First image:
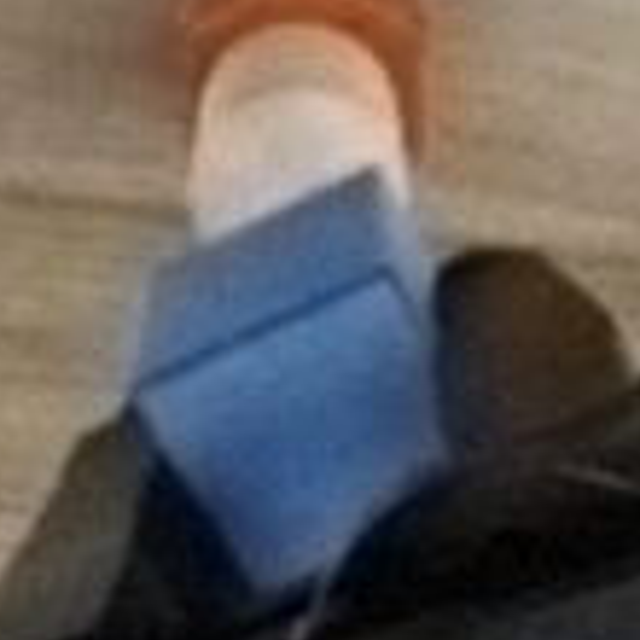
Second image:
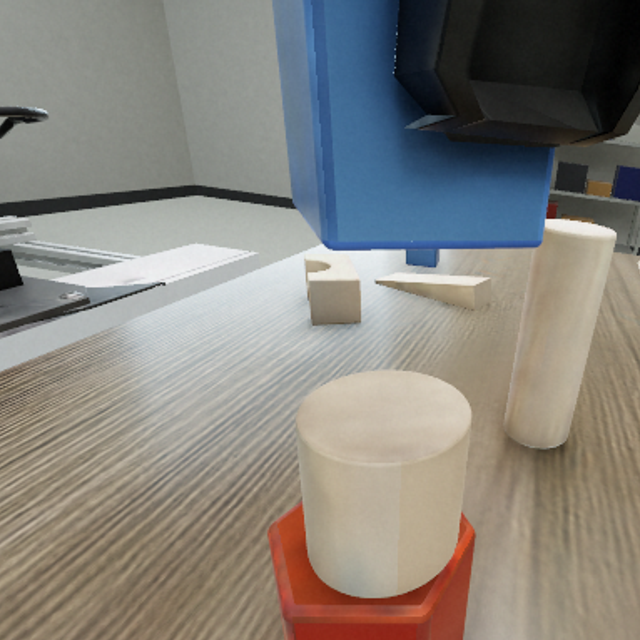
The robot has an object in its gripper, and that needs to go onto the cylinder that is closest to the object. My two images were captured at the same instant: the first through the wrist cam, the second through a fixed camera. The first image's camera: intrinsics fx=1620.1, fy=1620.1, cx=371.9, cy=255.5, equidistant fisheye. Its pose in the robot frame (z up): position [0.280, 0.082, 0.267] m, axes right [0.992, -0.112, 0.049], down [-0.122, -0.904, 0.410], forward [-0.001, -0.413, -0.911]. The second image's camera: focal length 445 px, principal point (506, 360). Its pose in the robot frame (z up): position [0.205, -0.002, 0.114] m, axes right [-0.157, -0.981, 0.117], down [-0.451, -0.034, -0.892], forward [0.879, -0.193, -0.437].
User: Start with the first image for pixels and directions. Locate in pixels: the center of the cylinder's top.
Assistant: (298, 194)
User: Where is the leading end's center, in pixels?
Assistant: (315, 315)
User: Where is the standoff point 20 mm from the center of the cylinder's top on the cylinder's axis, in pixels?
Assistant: (299, 257)
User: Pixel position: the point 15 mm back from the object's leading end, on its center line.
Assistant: (318, 376)
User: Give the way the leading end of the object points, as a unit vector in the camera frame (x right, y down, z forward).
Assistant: [-0.05, -0.40, 0.92]
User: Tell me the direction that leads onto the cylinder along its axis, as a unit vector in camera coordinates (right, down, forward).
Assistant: [-0.05, -0.41, 0.91]
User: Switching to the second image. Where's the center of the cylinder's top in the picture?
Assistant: (387, 408)
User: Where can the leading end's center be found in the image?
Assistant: (409, 226)
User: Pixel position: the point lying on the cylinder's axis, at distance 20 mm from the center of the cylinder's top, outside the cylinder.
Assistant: (388, 296)
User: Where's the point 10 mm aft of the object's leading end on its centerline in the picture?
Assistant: (410, 150)
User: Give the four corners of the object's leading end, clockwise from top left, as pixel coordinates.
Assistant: (291, 206), (457, 211), (545, 249), (324, 253)
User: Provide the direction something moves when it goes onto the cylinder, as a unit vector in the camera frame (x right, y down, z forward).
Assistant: [-0.12, 0.89, 0.44]
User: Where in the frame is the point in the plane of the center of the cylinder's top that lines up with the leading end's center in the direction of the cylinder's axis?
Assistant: (405, 404)
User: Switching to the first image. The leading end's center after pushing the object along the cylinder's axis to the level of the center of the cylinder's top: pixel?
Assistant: (311, 213)
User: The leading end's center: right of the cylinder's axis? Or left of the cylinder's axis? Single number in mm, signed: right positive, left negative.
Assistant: 1.6
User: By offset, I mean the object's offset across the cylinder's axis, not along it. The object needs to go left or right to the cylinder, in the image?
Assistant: Left
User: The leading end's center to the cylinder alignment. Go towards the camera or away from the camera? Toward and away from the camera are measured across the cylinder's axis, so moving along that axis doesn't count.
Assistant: Towards
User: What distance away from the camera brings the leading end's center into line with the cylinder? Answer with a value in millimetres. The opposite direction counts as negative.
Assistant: -2.7
